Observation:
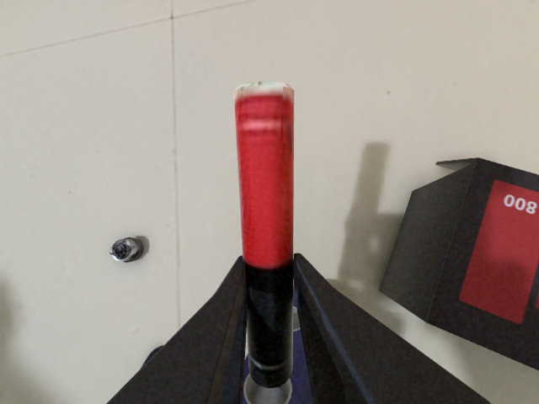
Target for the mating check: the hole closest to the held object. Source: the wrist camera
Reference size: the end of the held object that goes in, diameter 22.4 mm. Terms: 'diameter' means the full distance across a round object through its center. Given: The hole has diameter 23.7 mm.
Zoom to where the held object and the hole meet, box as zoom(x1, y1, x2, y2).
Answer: zoom(150, 174, 380, 404)
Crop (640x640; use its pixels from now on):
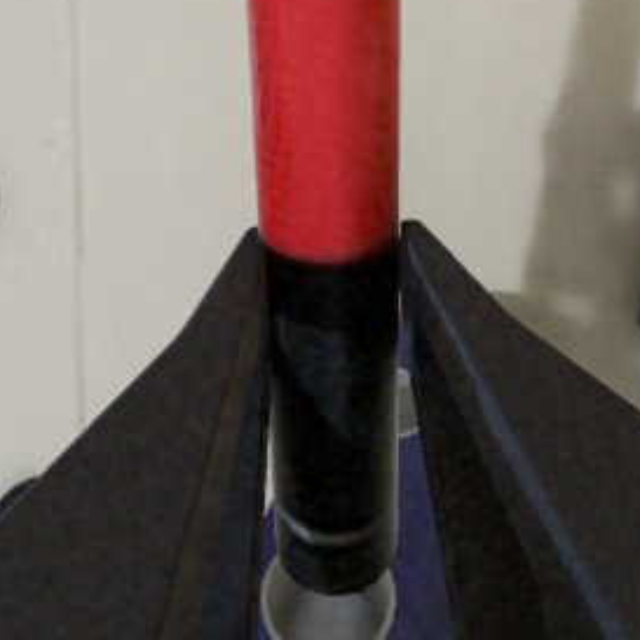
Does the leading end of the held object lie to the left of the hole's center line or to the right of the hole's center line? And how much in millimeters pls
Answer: Right, 1.6 mm
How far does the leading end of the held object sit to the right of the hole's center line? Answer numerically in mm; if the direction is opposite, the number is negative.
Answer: +1.6
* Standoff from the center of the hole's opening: 15.1 mm
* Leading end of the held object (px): [336, 541]
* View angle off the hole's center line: 36°
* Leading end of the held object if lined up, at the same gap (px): [327, 531]
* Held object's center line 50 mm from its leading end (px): [330, 305]
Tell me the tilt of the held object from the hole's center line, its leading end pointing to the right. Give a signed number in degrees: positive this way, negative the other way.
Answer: +1
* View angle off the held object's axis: 40°
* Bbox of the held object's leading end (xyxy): [277, 489, 395, 602]
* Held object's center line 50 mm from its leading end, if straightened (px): [335, 307]
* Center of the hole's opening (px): [328, 591]
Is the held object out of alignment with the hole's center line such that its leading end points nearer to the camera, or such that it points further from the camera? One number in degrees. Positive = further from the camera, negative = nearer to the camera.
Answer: -1
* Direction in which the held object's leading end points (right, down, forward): [0.02, 0.97, 0.26]
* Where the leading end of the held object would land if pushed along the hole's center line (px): [336, 601]
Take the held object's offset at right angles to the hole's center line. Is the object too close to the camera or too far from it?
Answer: Too close
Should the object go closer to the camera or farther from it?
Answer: Farther
